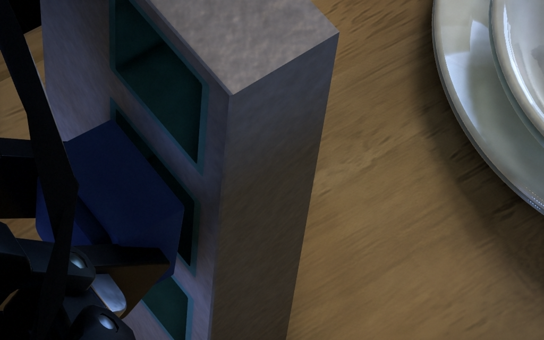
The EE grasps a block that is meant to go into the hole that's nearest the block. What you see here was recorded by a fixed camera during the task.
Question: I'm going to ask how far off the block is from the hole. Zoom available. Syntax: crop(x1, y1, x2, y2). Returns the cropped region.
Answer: crop(10, 30, 310, 330)
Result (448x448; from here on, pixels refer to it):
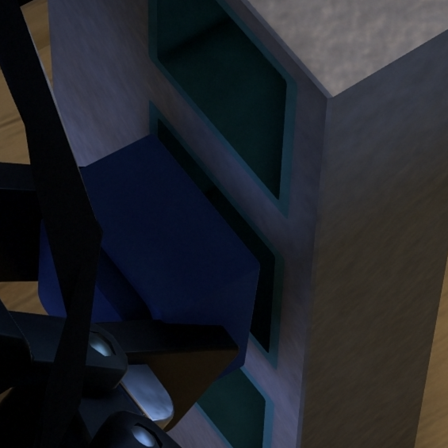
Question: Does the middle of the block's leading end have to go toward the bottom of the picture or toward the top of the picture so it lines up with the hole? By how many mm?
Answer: 1 mm up
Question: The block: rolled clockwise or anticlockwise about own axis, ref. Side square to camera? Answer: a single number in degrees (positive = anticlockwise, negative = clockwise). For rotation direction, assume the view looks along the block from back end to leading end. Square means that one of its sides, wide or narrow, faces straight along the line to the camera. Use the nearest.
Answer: 27
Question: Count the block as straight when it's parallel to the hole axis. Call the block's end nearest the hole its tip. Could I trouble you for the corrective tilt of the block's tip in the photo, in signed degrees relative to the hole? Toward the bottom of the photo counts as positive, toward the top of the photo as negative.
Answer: -3°
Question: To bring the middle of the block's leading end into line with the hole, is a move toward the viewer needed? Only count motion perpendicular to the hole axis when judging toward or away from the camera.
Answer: yes
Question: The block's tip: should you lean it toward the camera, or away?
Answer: toward
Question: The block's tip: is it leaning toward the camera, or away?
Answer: away
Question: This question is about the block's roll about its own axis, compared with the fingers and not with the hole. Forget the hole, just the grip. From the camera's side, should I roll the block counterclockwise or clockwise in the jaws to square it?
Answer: clockwise
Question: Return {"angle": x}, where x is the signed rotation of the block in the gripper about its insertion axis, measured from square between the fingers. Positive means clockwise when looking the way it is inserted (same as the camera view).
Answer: {"angle": -2}
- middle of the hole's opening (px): [214, 237]
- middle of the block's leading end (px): [200, 250]
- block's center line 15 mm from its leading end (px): [125, 289]
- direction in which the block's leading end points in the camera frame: [0.79, -0.43, 0.43]
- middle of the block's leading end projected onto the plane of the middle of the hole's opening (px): [213, 241]
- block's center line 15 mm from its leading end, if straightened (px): [126, 294]
